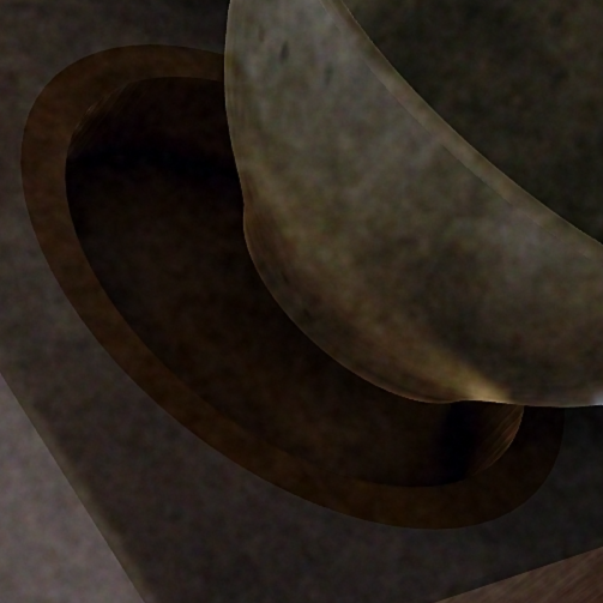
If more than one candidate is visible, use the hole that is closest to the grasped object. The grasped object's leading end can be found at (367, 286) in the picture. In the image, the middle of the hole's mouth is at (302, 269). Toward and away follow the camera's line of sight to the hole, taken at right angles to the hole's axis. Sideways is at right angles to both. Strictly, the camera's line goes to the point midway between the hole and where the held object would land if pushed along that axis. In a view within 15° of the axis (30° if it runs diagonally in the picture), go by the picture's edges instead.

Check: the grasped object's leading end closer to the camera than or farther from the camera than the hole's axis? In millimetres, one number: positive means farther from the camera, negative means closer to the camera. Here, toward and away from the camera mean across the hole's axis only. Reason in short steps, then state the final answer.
Leading end at (367, 286), hole at (302, 269)
Gap along the axis ≈ 1.7 mm
Pushed straight in, it lands at (361, 293)
Its miss has a component of 18.9 px farther from the camera
Scale that way ≈ 3.34 px/mm
Offset = 18.9 / 3.34 = 5.7 mm
Final answer: +5.7

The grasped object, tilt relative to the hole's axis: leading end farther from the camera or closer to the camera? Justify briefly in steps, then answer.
If it were straight, the grasped object would be seen about 57° from end-on
It's seen about 61° from end-on
Its back end leans 61 - 57 = 4° farther from the camera, so its leading end points closer to the camera
Final answer: closer

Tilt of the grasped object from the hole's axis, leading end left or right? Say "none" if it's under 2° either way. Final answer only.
none
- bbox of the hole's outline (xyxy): [65, 76, 525, 486]
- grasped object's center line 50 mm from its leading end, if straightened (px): (544, 74)
